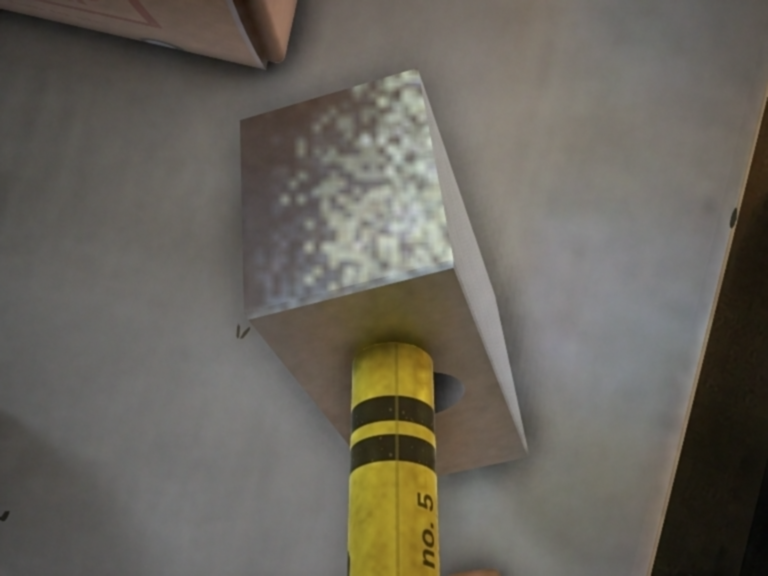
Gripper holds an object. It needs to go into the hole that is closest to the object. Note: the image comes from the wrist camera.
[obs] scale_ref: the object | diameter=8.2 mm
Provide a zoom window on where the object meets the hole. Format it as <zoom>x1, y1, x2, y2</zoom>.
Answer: <zoom>140, 116, 600, 576</zoom>
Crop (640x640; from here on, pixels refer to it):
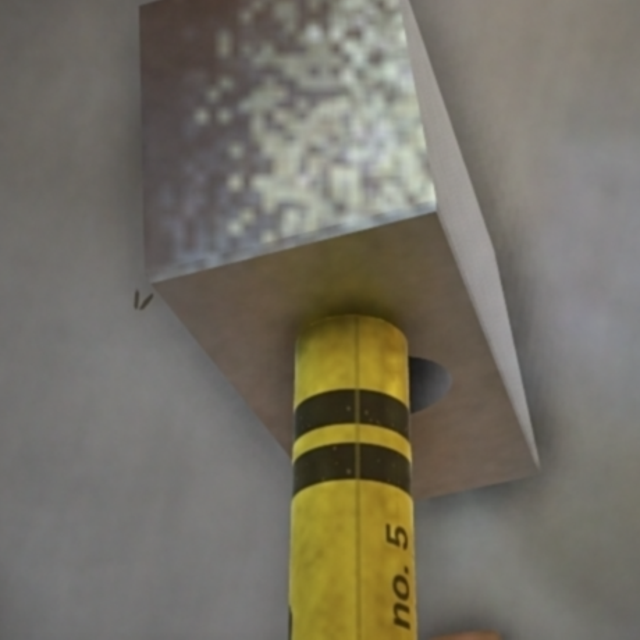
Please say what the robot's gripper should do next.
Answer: Tilt the object's tail end 6.2 degrees to the right, pivoting on its leading end. Shift the object 2.1 mm to the right and 9.3 mm further from the camera. Then slide it straight in.
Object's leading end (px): (351, 340)
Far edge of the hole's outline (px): (389, 418)
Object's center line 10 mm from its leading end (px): (351, 466)
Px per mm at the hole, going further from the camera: 5.8
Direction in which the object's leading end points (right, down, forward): [0.00, -0.82, 0.57]
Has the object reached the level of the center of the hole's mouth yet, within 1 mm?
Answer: Yes
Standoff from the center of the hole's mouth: 0.5 mm
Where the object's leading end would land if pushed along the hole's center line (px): (350, 335)
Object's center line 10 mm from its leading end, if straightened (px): (367, 466)
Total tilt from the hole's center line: 6.2 degrees
